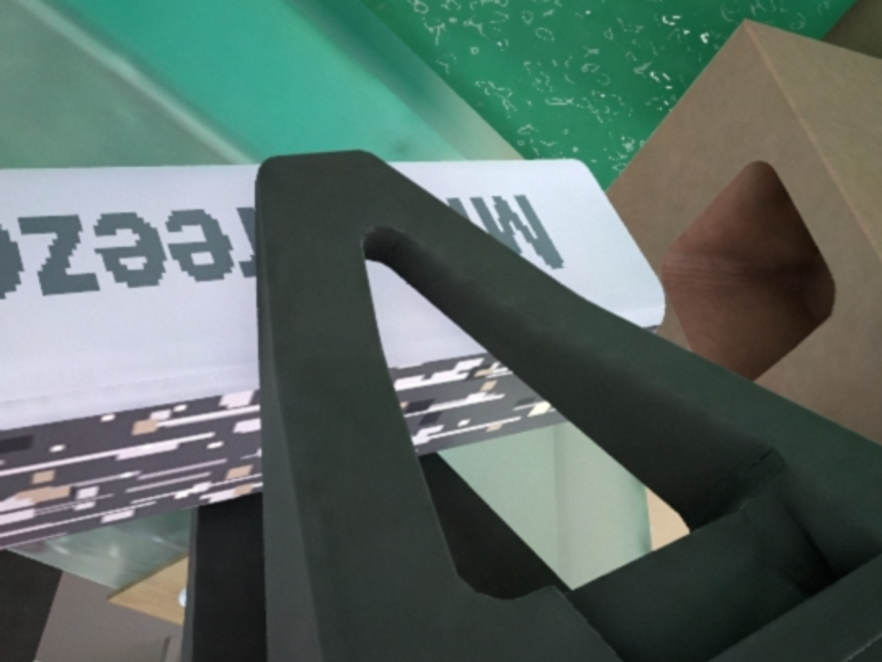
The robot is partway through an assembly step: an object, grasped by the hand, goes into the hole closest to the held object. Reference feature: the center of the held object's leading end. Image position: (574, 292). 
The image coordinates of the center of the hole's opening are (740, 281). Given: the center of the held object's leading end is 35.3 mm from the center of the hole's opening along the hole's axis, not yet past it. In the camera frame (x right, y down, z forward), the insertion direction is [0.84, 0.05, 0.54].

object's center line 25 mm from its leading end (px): (432, 310)
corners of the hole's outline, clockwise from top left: (763, 147), (848, 304), (717, 411), (654, 263)
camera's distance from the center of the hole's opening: 16.7 cm
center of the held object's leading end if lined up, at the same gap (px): (573, 266)
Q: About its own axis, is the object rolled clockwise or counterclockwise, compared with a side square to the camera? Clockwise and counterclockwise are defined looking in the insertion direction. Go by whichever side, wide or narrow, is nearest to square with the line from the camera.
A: counterclockwise
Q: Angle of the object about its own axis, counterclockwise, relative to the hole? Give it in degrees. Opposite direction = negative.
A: 3
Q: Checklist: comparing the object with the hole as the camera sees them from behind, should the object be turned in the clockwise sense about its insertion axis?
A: Yes
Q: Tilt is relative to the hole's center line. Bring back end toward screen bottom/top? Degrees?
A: Toward screen top, 9°
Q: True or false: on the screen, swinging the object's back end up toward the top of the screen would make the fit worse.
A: False
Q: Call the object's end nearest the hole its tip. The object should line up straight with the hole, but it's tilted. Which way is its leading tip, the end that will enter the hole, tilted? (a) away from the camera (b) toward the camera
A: a
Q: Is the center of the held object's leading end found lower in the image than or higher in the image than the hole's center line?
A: lower
